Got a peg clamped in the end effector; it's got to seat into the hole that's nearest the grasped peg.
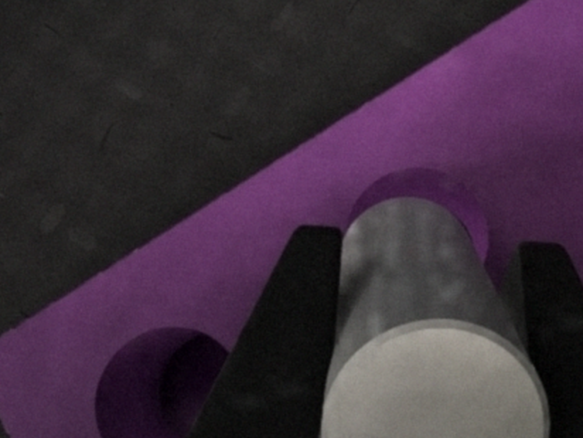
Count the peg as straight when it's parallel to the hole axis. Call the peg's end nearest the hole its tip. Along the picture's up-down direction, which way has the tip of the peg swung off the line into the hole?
Upward
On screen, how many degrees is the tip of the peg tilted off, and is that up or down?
18°, up
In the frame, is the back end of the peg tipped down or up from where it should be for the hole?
down
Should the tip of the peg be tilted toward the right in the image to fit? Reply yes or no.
yes
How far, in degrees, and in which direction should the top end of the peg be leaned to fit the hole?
3° to the left
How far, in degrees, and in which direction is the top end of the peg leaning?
3° to the right
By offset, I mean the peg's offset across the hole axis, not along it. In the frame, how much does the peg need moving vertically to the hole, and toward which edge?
3.5 mm, toward the top edge
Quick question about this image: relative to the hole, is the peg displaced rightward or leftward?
It's displaced leftward.
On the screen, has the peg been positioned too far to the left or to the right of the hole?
It has been positioned too far to the left.
